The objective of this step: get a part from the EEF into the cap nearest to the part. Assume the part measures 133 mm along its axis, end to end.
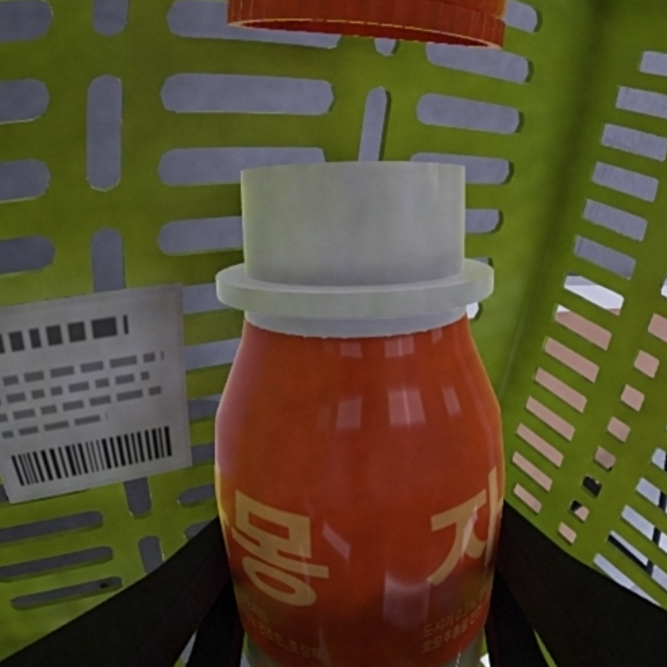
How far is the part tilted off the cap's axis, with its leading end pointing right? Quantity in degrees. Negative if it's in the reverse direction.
-6

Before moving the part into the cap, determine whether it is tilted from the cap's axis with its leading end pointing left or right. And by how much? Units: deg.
left, 6°

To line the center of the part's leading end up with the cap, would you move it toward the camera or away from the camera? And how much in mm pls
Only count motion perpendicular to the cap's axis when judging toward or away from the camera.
Hard to tell from this view: somewhere between 14.0 mm toward and 3.0 mm away. I'd look again from closer, or from another side.

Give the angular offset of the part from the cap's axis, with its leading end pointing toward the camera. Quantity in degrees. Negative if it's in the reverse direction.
-14

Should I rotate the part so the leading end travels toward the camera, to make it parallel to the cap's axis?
yes
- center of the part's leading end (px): (352, 167)
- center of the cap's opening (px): (365, 31)
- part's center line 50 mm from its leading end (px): (359, 463)
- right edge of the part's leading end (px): (462, 167)
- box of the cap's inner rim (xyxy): [239, 20, 487, 46]
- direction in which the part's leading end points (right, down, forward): [-0.01, -0.96, -0.27]
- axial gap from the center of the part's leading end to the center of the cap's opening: 21.0 mm
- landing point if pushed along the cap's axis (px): (365, 31)
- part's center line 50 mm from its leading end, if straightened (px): (333, 426)
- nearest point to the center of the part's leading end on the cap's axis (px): (352, 167)
